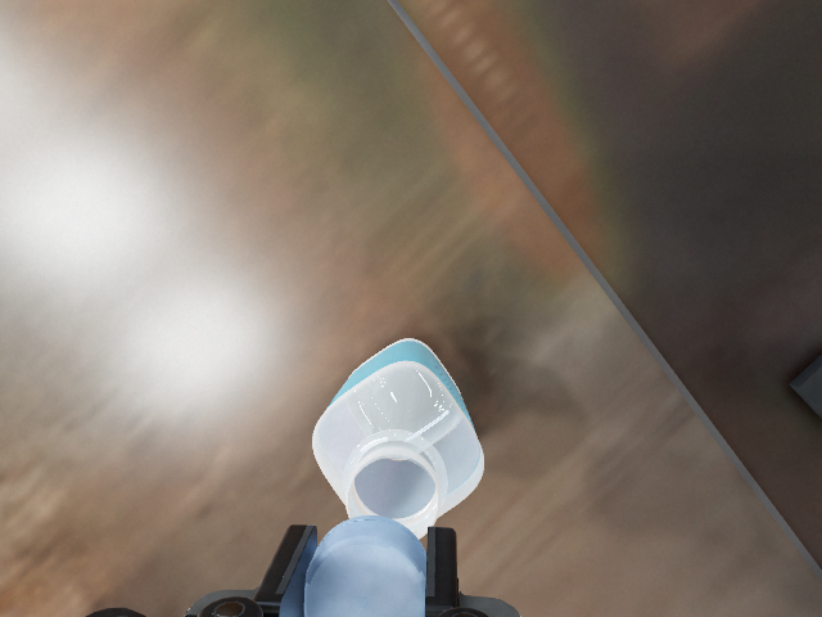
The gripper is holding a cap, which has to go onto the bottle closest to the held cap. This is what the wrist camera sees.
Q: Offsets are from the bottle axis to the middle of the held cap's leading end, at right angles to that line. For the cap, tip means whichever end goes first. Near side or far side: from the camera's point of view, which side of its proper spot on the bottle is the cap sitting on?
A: Far side
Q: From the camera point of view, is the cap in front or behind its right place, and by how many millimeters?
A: Behind, 14.4 mm
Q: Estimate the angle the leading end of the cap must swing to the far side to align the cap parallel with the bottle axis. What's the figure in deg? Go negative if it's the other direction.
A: -4
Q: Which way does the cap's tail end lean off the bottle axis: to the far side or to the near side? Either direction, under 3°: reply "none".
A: Near side
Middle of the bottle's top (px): (393, 501)
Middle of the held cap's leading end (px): (371, 574)
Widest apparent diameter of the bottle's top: 96 px
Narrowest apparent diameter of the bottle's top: 93 px
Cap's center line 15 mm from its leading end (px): (365, 601)
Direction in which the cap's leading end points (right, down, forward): [0.03, 0.02, 1.00]
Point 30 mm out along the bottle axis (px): (387, 548)
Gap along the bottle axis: 14.7 mm
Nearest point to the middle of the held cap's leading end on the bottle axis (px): (390, 522)
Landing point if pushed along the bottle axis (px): (374, 549)
